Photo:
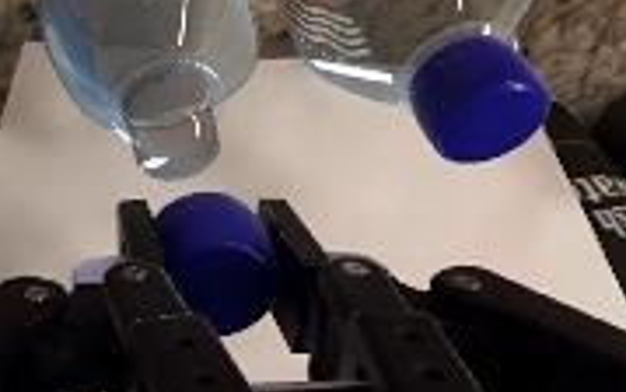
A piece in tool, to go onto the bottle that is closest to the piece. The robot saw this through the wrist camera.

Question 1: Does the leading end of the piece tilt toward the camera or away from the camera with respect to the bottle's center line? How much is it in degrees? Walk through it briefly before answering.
If it were straight, the piece would be seen about 52° from end-on
It's seen about 37° from end-on
Its rear end leans 52 - 37 = 15° toward the camera, so its leading end points away from the camera
Answer: away, 15°
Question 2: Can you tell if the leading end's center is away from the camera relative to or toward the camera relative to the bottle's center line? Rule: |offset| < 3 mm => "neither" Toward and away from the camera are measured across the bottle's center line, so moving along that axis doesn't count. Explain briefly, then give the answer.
Leading end at (201, 238), bottle at (177, 151)
Gap along the axis ≈ 25.0 mm
Pushed straight on, it lands at (185, 167)
Its miss has a component of 17.7 px away from the camera
Scale that way ≈ 2.61 px/mm
Offset = 17.7 / 2.61 = 6.8 mm
Answer: away
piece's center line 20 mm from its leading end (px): (215, 290)
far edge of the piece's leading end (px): (211, 281)
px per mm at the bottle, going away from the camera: 2.7
